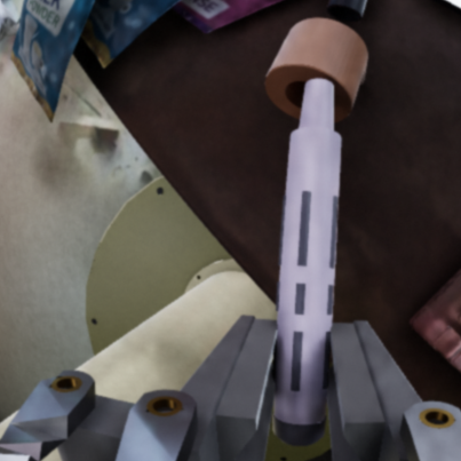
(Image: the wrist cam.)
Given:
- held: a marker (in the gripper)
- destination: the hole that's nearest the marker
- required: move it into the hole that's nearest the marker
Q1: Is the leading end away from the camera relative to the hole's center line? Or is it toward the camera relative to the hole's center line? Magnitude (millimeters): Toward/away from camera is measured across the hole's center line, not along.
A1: 11.7 mm toward
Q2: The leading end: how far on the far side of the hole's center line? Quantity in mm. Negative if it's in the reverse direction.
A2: -11.7
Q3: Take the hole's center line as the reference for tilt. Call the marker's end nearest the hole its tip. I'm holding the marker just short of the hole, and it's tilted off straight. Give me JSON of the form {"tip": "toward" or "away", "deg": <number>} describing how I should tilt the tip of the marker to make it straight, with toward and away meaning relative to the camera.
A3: {"tip": "away", "deg": 6}
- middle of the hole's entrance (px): (307, 97)
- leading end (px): (319, 85)
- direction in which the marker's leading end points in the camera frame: [0.06, -0.99, 0.15]
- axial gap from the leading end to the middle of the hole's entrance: 1.8 mm
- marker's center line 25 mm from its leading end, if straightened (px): (297, 142)
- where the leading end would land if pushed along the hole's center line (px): (320, 82)
